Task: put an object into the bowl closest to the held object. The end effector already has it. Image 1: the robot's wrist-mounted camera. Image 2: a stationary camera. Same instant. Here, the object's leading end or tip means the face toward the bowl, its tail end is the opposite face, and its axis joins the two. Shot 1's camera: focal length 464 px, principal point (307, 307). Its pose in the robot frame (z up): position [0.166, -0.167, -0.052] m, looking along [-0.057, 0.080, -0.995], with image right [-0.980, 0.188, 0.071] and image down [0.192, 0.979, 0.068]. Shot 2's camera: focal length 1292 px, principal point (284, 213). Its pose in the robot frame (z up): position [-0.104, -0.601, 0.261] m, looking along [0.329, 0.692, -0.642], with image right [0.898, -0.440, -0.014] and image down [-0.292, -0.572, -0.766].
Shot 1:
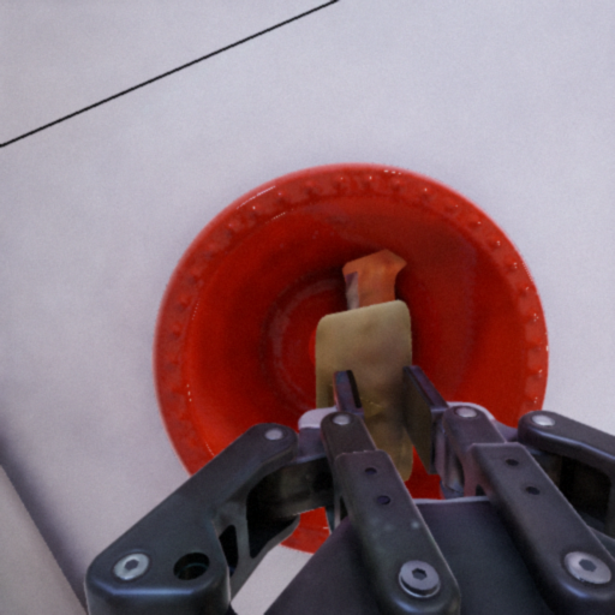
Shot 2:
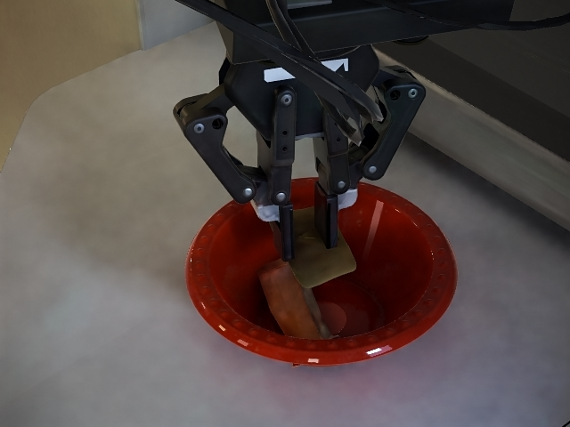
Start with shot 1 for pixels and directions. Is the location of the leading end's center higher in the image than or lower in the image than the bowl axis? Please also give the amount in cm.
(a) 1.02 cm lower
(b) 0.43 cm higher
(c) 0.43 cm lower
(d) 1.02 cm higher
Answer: a

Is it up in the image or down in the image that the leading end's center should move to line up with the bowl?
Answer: Up
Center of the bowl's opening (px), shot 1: (358, 365)
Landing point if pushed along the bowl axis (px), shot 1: (363, 392)
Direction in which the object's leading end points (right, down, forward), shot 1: [-0.08, -0.09, 0.99]
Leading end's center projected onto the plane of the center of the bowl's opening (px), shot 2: (312, 248)
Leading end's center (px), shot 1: (364, 393)

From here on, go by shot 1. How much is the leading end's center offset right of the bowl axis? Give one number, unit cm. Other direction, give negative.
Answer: 0.20

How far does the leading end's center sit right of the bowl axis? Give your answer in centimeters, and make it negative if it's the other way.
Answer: 0.20
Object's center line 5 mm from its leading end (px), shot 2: (312, 239)
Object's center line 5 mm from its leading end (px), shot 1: (366, 397)

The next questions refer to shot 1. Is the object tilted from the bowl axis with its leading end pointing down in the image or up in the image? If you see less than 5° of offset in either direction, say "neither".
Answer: neither
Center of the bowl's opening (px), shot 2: (321, 259)
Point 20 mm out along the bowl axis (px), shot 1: (369, 377)
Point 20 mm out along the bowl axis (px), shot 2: (321, 231)
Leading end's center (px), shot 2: (312, 246)

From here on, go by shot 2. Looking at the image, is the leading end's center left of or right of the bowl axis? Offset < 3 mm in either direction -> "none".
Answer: Left
